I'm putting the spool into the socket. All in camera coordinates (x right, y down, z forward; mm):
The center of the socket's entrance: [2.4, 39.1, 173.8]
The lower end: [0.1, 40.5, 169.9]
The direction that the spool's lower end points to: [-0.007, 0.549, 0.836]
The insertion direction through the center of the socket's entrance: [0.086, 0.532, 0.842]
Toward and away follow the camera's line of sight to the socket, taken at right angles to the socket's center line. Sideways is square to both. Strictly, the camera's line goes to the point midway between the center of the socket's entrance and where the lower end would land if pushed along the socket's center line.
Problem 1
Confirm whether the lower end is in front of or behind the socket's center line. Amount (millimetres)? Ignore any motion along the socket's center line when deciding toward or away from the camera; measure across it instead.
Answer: In front, 3 mm

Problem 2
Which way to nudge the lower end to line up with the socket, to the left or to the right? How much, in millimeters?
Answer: Right, 3 mm

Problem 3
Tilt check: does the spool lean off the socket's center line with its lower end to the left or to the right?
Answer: Left
